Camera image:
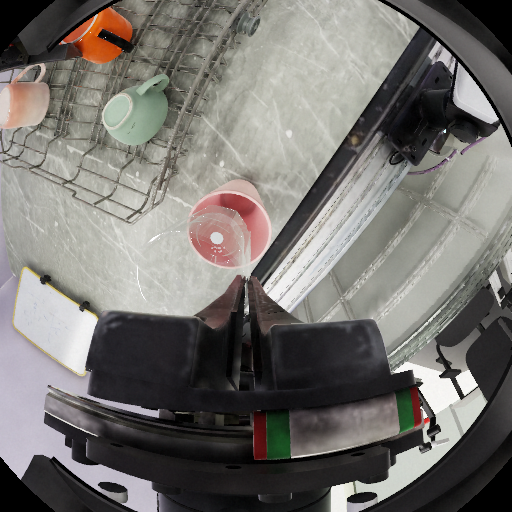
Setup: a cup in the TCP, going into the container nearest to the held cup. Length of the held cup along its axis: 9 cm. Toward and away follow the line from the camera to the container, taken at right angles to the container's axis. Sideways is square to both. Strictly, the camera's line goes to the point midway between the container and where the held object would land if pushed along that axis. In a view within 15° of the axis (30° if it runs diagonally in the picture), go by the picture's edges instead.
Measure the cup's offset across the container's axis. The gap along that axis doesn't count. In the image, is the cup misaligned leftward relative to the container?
Yes
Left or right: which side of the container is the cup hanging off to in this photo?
left
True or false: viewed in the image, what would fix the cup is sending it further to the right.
True
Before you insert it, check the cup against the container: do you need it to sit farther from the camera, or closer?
Closer
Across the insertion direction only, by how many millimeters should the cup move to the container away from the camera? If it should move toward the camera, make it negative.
-5.1 mm
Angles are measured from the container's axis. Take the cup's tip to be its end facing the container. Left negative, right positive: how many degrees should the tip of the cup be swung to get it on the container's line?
-4°
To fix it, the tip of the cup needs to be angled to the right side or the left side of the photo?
It needs to be angled to the left side.
